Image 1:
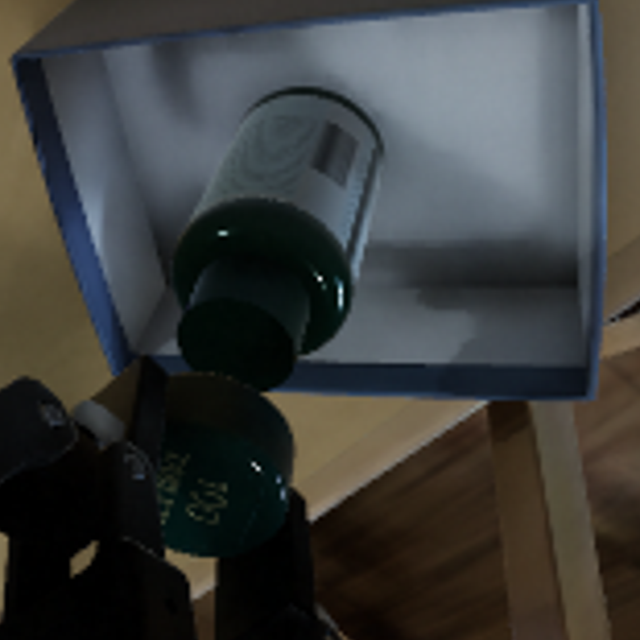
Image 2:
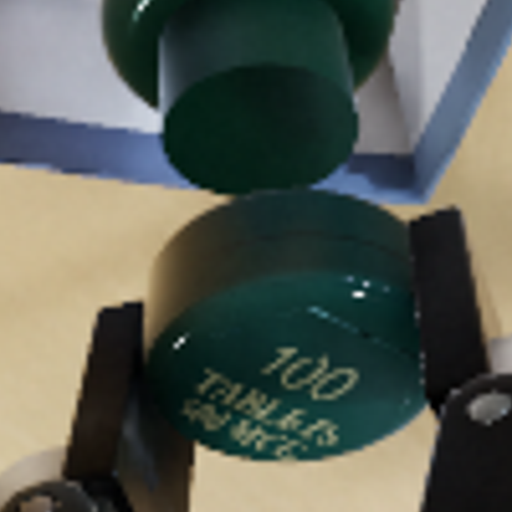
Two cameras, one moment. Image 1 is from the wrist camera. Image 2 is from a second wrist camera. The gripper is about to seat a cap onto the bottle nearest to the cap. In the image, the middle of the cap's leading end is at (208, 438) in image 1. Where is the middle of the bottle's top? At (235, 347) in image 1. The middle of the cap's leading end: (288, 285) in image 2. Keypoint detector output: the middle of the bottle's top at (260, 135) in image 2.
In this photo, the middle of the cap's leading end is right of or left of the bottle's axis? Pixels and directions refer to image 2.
Right
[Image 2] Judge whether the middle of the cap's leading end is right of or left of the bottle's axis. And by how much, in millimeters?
Right, 1.7 mm
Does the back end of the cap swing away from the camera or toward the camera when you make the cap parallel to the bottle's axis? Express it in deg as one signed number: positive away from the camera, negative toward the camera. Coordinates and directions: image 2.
5
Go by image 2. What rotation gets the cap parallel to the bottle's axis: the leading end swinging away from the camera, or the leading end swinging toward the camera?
Toward
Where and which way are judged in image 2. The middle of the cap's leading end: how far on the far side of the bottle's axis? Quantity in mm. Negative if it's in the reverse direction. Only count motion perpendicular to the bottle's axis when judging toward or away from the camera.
-0.9
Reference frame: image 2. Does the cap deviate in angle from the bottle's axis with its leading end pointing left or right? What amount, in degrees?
Right, 1°
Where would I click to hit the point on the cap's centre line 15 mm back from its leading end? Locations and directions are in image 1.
(195, 487)
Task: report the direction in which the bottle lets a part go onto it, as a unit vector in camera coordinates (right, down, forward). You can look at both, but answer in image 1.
[0.29, -0.54, 0.79]
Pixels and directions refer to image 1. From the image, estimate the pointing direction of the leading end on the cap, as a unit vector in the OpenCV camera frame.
[0.22, -0.51, 0.83]
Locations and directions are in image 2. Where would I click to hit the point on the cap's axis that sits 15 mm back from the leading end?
(297, 368)
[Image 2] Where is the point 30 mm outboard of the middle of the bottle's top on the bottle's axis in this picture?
(277, 289)
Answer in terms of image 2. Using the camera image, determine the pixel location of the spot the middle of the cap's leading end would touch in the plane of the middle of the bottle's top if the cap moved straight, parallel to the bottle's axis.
(270, 130)
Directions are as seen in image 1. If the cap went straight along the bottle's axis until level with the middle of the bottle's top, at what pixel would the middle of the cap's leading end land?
(241, 351)
